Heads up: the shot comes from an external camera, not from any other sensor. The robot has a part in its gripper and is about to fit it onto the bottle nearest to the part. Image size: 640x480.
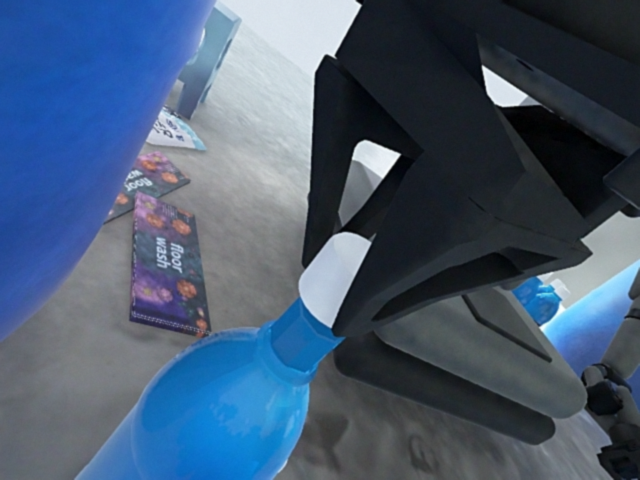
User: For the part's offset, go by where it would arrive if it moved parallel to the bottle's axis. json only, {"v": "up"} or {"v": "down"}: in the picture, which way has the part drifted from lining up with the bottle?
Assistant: {"v": "up"}
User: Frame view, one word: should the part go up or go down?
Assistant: down
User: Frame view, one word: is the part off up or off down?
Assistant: up
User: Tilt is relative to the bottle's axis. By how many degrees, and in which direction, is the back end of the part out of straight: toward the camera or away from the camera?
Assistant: 7°, toward the camera
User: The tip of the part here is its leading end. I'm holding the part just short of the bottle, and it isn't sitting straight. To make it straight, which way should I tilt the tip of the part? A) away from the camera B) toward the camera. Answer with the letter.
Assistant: B
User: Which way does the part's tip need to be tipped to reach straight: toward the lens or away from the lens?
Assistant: Toward the lens, by 7°.
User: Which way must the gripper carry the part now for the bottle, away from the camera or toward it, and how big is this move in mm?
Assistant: Toward the camera, 3.1 mm.
